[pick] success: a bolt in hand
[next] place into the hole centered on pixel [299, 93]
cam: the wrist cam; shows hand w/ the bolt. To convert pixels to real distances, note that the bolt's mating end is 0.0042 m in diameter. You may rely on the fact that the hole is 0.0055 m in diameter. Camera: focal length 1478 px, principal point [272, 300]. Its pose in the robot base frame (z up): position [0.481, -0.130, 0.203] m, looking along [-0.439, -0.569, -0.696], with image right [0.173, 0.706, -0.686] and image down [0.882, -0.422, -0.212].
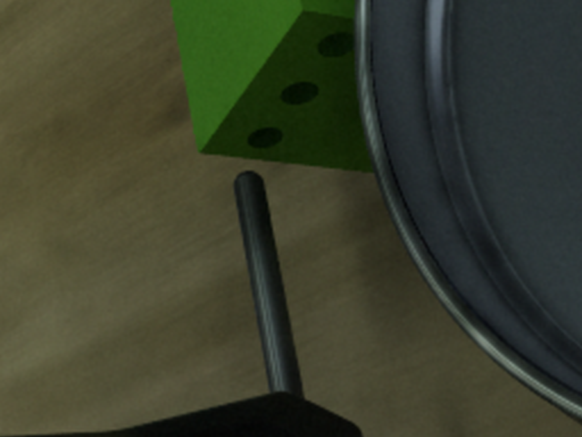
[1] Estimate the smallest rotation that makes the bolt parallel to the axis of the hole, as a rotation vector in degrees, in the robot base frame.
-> [0, 0, 1]
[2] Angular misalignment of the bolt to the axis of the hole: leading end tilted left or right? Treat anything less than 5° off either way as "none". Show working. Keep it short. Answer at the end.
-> Leading end at [247, 176]
30 mm back along its center line: [283, 376]
If it were straight, that would be at [285, 374]
The difference has a component of 2.3 px left
At about 7.81 px/mm, that's 2.3 / 7.81 = 0.3 mm
Its rear end leans asin(0.3 / 30) = 1° that way, so its leading end points right
Answer: none
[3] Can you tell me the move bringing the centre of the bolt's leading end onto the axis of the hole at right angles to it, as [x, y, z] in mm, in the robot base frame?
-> [0.0, 5.2, -9.0]
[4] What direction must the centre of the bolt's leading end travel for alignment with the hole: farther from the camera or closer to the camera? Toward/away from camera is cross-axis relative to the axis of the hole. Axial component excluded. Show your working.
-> Leading end at [247, 176], hole at [299, 93]
Gap along the axis ≈ 14.1 mm
Pushed straight in, it lands at [230, 92]
Its miss has a component of 15.5 px closer to the camera
Scale that way ≈ 3.97 px/mm
Offset = 15.5 / 3.97 = 3.9 mm
Answer: Farther
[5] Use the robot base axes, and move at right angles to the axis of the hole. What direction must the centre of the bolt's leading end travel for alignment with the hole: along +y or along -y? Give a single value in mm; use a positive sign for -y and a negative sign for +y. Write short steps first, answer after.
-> Move right ≈ 9.6 mm, along [0.00, 0.79, -0.61]
Move farther from the camera ≈ 3.9 mm, along [0.00, -0.61, -0.79]
y: 9.6 × 0.79 + 3.9 × -0.61 = 5.2 mm
Answer: -5.2
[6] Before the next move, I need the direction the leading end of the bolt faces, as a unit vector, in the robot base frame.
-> [-1.00, 0.01, 0.00]
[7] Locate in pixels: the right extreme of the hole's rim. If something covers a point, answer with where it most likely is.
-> [318, 89]
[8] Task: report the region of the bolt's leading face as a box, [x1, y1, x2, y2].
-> [231, 168, 262, 184]
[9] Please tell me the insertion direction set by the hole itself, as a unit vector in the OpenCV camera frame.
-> [-0.17, -0.88, 0.44]
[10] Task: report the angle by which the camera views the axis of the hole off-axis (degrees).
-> 56
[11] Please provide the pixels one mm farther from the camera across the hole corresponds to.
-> 3.9
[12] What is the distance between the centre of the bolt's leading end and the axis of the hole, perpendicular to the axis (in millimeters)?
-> 10.3
